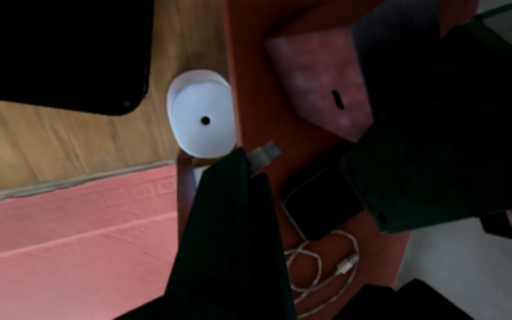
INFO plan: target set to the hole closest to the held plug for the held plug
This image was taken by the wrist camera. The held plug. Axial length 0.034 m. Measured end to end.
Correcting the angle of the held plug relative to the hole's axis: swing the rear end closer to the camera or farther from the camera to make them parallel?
closer
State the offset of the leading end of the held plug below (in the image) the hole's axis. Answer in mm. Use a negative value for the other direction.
1.8
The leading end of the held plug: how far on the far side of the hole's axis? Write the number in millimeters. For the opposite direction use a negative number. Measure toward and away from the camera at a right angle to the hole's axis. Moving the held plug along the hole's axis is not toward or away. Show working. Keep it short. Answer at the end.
Leading end at (277, 146), hole at (337, 99)
Gap along the axis ≈ 39.7 mm
Pushed straight in, it lands at (343, 100)
Its miss has a component of 4.4 px closer to the camera
Scale that way ≈ 0.98 px/mm
Offset = 4.4 / 0.98 = 4.5 mm
Answer: -4.5
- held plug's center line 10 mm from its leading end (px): (260, 157)
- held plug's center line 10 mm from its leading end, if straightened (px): (260, 157)
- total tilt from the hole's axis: 13°
